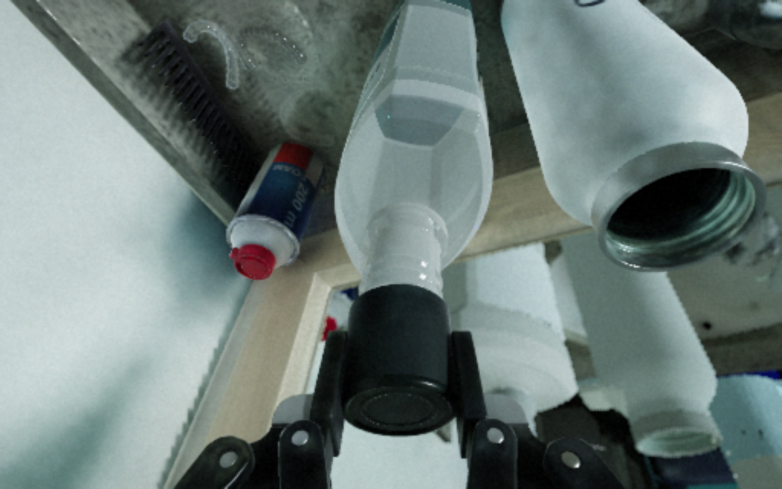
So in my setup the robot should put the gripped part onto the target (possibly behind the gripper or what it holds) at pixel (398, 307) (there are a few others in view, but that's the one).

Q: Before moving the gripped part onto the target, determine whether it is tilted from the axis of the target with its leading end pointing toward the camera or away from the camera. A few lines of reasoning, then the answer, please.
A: If it were straight, the gripped part would be seen about 55° from end-on
It's seen about 52° from end-on
Its rear end leans 55 - 52 = 3° toward the camera, so its leading end points away from the camera
=> Away
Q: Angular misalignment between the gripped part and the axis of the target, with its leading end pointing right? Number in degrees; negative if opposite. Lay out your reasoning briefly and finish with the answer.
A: Leading end at (398, 316)
30 mm back along its center line: (398, 383)
If it were straight, that would be at (392, 385)
The difference has a component of 6.1 px right
At about 2.77 px/mm, that's 6.1 / 2.77 = 2.2 mm
Its rear end leans asin(2.2 / 30) = 4° that way, so its leading end points left
=> -4
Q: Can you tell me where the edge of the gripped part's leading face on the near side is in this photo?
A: (401, 282)
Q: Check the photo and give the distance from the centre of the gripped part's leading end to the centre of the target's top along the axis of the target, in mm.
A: 5.3 mm
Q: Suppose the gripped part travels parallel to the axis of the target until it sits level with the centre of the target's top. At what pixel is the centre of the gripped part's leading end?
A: (399, 306)
